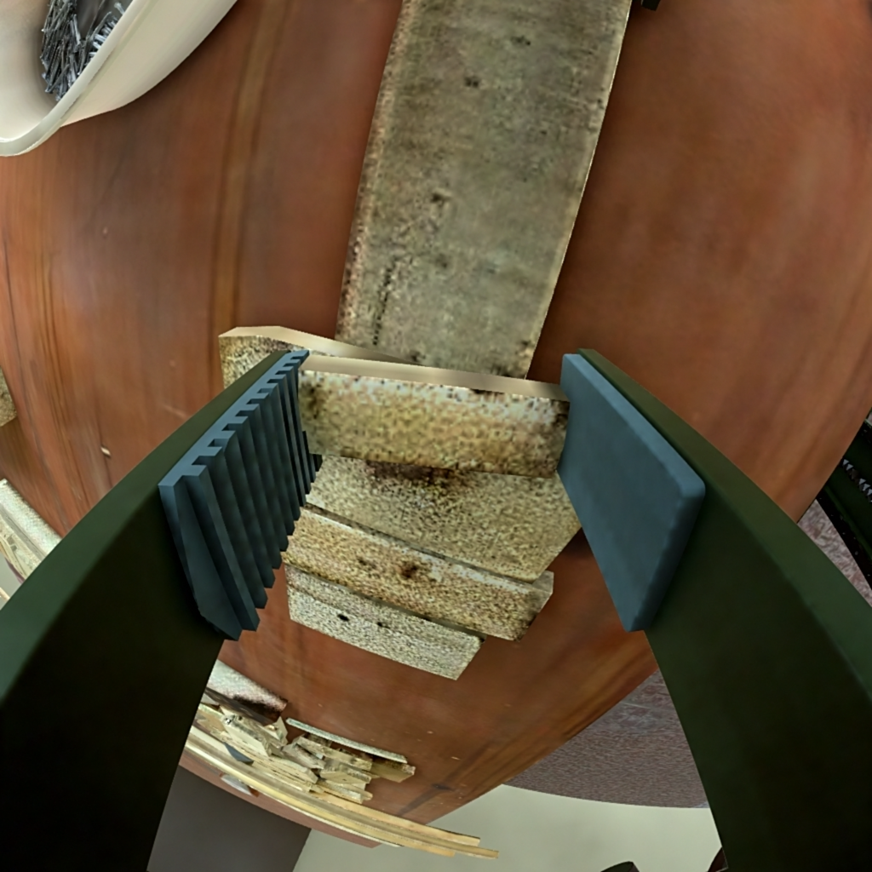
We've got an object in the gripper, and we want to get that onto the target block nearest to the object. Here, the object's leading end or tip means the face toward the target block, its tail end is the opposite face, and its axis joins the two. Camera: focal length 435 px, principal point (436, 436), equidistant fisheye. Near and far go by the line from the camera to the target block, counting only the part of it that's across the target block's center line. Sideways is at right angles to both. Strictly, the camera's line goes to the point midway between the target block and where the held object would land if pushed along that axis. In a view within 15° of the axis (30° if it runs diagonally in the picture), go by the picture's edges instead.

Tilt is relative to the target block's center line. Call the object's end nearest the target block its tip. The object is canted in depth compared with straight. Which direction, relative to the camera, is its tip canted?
Away from the camera
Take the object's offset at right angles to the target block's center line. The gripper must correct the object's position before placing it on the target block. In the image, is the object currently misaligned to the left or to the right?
To the right
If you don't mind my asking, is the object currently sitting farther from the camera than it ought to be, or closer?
closer
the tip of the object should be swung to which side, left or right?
right
